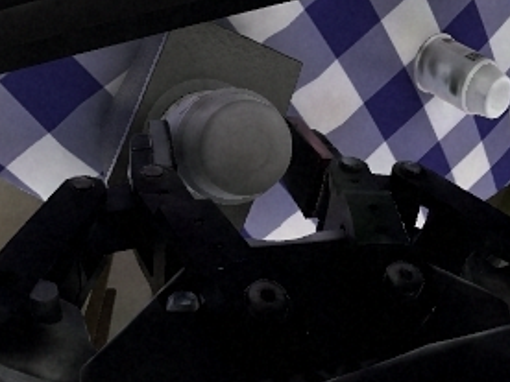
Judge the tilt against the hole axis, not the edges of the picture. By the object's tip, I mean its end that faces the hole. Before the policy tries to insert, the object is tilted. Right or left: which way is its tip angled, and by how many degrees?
Right, 5 degrees
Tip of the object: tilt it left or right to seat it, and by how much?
Left by 5°
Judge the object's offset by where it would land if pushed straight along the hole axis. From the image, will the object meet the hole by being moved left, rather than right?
No
